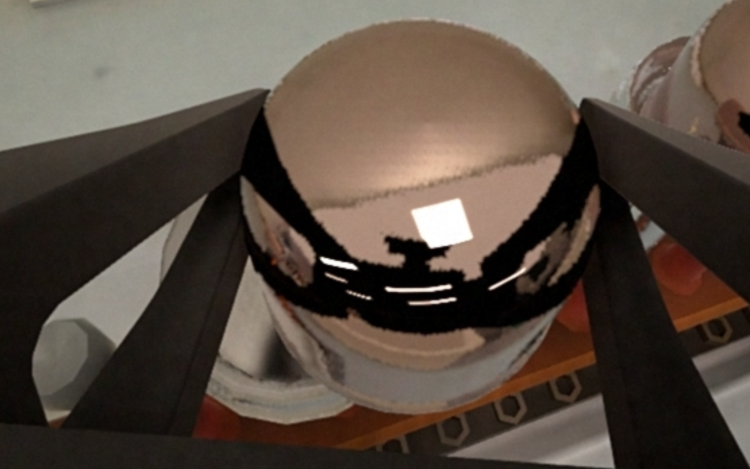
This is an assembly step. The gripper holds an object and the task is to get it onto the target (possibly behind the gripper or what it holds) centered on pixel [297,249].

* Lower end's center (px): (413, 244)
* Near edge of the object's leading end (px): (443, 411)
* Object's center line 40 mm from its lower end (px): (426, 135)
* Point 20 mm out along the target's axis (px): (282, 208)
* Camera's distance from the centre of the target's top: 12.5 cm
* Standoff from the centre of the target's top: 4.4 mm
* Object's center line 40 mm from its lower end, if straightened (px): (423, 140)
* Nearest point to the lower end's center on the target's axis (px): (294, 241)
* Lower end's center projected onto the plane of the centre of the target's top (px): (412, 252)
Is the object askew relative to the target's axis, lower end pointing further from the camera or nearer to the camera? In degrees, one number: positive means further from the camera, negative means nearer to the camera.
-1
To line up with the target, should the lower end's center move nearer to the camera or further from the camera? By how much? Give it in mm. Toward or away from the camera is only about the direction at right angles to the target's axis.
Further, 4.3 mm
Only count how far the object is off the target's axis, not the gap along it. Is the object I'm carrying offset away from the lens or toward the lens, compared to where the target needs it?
It's offset toward the lens.
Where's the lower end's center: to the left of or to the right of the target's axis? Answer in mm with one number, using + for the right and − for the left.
21.7
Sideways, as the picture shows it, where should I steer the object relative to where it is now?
Further left
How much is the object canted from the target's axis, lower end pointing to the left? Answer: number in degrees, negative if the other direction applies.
1
